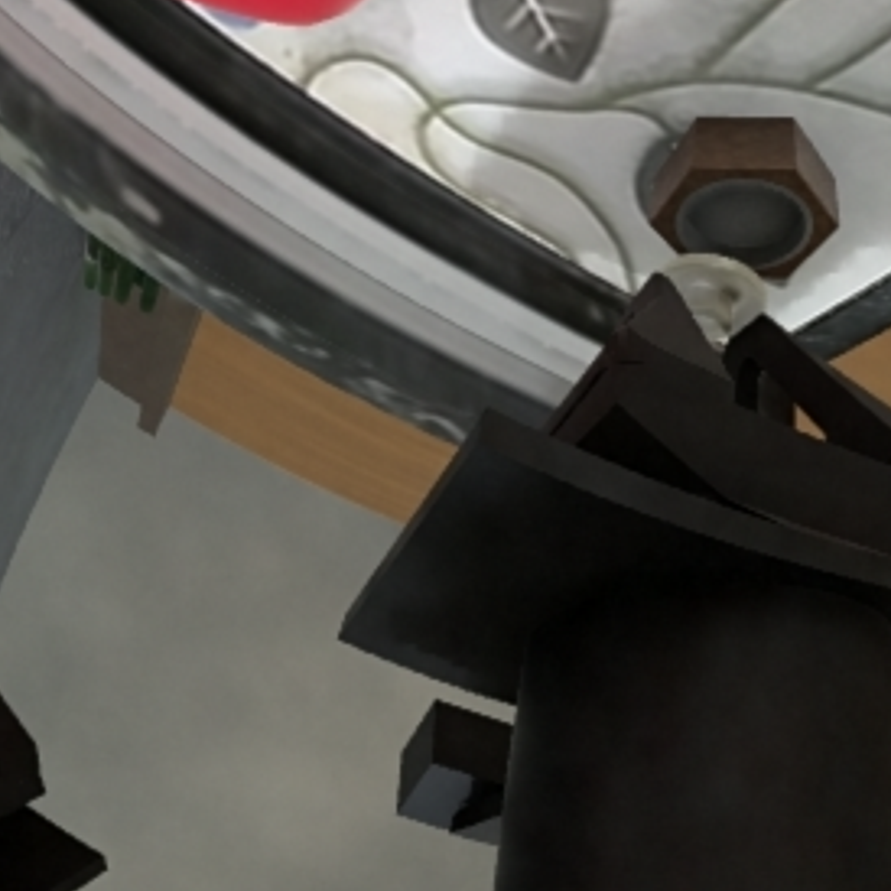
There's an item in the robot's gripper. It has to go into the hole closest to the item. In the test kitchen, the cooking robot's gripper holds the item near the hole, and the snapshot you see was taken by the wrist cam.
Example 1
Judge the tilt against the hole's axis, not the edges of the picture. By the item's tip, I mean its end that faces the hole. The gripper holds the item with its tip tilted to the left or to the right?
The tip is tilted to the right.
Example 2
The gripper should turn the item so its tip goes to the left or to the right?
So the tip goes to the left.
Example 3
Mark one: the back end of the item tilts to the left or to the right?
left
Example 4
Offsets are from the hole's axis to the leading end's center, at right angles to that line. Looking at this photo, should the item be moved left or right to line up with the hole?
It should be moved right.
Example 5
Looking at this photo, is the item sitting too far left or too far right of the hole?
It's sitting too far left.
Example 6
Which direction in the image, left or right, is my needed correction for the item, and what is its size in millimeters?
Right, 8 mm
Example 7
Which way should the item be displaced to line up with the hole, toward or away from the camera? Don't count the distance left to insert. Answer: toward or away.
toward
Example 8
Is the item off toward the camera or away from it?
away
